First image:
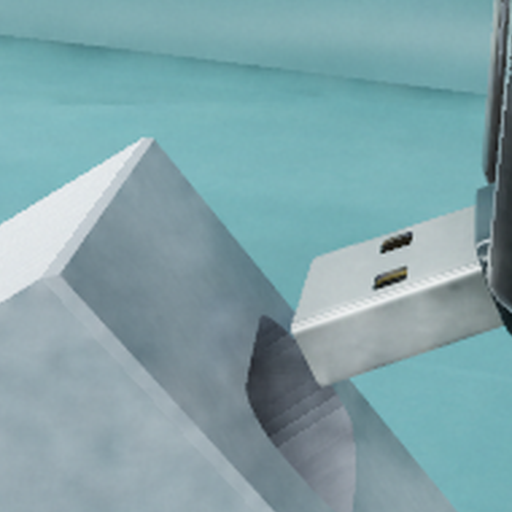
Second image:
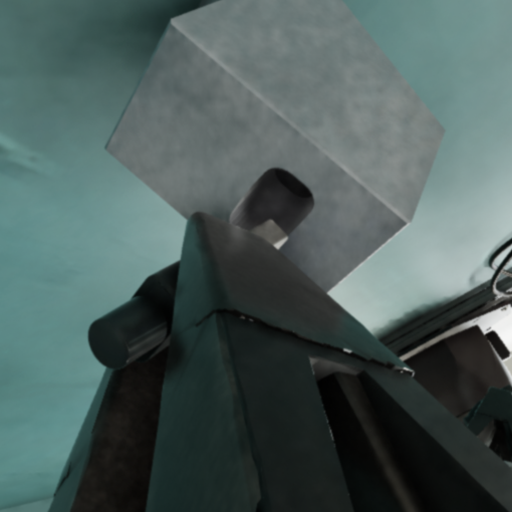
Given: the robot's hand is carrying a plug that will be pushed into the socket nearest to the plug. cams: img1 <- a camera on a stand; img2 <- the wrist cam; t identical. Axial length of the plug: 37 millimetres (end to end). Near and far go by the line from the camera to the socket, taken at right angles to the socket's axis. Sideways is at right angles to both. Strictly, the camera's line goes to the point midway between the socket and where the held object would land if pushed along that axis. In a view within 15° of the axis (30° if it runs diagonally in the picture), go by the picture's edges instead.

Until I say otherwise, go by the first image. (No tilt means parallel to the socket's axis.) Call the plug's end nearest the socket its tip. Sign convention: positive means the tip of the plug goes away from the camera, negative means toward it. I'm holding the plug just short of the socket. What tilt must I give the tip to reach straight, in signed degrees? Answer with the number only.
-2
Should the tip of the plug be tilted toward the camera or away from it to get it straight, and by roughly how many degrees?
Toward the camera, 2°
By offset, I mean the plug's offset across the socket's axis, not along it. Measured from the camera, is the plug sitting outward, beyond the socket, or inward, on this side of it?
Outward
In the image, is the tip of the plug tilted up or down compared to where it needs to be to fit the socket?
up
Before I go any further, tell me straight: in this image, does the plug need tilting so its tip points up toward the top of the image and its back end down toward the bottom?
No
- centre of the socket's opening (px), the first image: (305, 411)
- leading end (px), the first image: (318, 319)
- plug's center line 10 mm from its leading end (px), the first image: (465, 270)
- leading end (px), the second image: (259, 250)
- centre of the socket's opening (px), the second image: (269, 212)
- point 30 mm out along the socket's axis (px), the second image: (180, 321)
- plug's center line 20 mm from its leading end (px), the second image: (191, 292)
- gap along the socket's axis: 0.003 m
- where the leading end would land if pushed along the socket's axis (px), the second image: (266, 241)
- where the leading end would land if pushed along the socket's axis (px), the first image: (279, 343)
